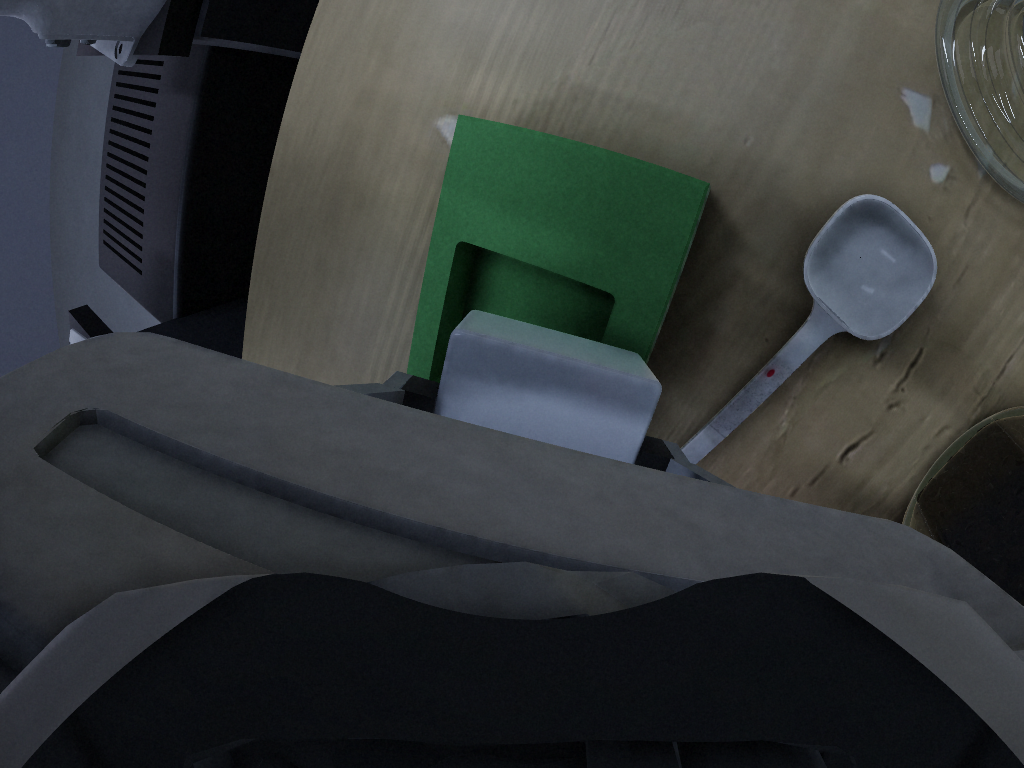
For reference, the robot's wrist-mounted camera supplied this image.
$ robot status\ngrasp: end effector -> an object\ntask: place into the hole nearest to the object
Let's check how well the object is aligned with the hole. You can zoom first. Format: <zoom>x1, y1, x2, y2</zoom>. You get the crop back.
<zoom>250, 130, 810, 690</zoom>
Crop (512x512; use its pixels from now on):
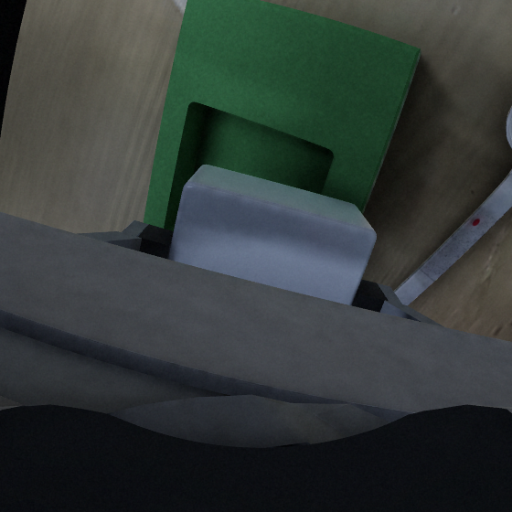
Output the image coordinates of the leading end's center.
[259, 258]
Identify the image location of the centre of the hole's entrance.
[239, 195]
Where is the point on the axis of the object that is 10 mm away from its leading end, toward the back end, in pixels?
[259, 269]
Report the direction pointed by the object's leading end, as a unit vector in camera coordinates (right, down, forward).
[0.06, -0.32, 0.95]
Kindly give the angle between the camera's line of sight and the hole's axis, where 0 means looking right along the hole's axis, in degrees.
29
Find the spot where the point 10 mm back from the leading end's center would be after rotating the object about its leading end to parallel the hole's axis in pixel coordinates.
[249, 270]
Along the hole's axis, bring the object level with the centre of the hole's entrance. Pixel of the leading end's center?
[272, 244]
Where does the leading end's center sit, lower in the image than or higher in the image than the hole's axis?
Lower
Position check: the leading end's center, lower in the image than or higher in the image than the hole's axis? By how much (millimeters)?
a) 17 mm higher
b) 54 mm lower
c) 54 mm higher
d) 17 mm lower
d
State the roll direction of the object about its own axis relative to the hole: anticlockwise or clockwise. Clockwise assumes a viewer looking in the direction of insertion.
Anticlockwise
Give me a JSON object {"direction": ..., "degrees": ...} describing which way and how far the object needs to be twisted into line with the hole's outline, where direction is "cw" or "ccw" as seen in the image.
{"direction": "cw", "degrees": 2}
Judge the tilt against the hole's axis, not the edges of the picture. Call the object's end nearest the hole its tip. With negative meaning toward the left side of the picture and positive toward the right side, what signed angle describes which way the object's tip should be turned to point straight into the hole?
+19°
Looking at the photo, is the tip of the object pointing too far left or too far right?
It's pointing too far left.
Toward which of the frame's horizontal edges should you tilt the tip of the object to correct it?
Toward the top edge
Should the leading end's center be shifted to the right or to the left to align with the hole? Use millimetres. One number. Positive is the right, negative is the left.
-13
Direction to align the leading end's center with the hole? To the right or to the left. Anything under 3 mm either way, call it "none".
Left
